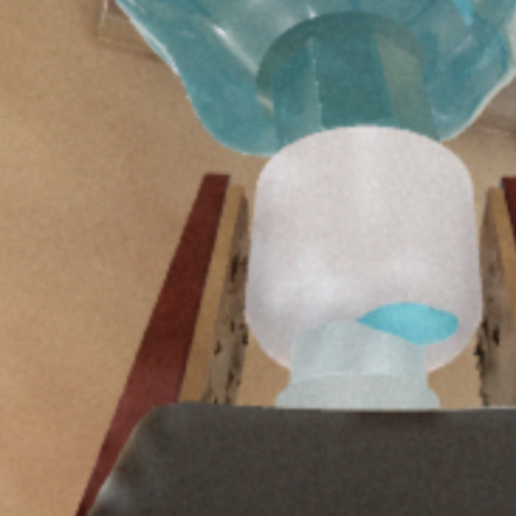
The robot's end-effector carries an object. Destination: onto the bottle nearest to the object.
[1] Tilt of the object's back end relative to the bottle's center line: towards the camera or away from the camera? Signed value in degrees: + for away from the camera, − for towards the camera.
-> 3
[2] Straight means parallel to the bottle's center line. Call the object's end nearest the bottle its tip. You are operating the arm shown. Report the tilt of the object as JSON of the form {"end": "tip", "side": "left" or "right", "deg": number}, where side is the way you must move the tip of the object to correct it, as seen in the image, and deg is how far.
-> {"end": "tip", "side": "left", "deg": 8}
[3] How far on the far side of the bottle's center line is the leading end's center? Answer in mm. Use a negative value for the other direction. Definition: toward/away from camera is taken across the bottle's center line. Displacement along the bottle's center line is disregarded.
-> -0.5
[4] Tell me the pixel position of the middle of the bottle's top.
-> (360, 179)
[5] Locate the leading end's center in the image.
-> (364, 198)
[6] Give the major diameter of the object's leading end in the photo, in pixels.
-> 215 px
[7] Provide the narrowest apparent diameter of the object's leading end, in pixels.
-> 130 px
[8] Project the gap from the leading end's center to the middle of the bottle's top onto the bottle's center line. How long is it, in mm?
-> 4.0 mm
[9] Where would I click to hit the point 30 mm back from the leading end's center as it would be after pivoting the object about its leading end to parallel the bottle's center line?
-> (393, 379)
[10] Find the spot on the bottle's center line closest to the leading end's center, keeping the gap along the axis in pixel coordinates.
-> (363, 200)
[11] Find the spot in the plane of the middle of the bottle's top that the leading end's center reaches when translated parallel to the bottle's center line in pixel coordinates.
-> (360, 177)
